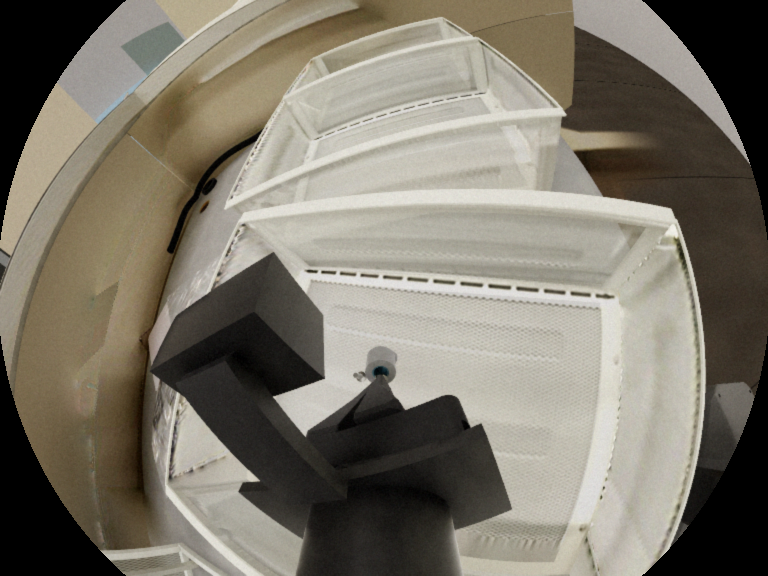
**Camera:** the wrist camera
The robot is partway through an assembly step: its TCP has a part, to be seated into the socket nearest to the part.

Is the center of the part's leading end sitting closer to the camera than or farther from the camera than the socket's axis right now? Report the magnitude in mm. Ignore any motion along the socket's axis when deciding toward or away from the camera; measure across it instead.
2.7 mm farther

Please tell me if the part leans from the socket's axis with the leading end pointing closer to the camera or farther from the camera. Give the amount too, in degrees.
Can't tell exactly from this view: somewhere between 22 deg closer and 14 deg farther. A closer look or another angle would help.

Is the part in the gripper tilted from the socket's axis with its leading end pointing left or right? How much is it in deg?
Can't tell exactly from this view: somewhere between 24 deg left and 12 deg right. I'd look again from closer, or from another side.

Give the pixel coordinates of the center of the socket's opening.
(380, 372)

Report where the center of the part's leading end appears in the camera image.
(381, 377)

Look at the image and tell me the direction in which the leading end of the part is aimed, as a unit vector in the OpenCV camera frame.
[0.00, -0.25, 0.97]

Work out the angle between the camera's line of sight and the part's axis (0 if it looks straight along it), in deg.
34

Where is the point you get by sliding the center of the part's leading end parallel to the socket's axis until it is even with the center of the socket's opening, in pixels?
(381, 375)

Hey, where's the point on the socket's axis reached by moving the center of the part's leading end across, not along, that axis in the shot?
(380, 374)
